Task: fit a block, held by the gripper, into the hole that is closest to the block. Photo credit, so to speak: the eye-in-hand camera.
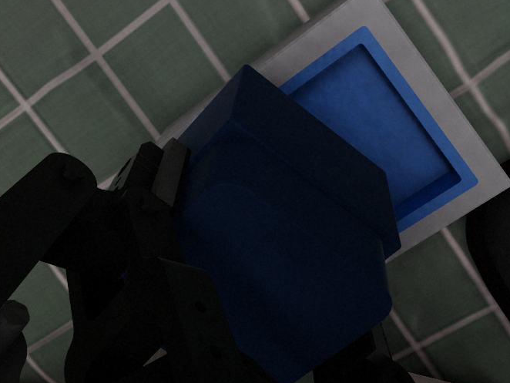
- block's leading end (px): (259, 177)
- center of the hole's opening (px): (339, 162)
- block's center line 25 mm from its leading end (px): (253, 222)
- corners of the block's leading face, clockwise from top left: (246, 62), (387, 173), (270, 272), (139, 181)
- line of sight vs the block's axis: 35 degrees
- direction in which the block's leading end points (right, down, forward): [0.11, -0.46, 0.88]
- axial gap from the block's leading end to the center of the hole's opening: 1.13 cm
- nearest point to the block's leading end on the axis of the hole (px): (342, 173)
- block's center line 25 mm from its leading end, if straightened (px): (255, 207)
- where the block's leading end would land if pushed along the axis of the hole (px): (260, 166)
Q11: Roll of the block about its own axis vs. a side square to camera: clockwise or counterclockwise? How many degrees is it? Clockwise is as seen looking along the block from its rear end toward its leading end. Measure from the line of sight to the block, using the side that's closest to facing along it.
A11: 33 degrees clockwise
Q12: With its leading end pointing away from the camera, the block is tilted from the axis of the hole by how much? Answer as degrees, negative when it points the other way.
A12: -12
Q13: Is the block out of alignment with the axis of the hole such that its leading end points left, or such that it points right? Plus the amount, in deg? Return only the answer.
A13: 3 degrees right
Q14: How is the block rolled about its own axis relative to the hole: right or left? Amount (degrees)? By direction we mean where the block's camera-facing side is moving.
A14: 12 degrees left
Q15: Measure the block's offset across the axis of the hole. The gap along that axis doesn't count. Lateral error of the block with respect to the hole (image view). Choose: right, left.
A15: Left
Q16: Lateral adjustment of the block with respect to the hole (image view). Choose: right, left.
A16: Right
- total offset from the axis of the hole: 2.94 cm
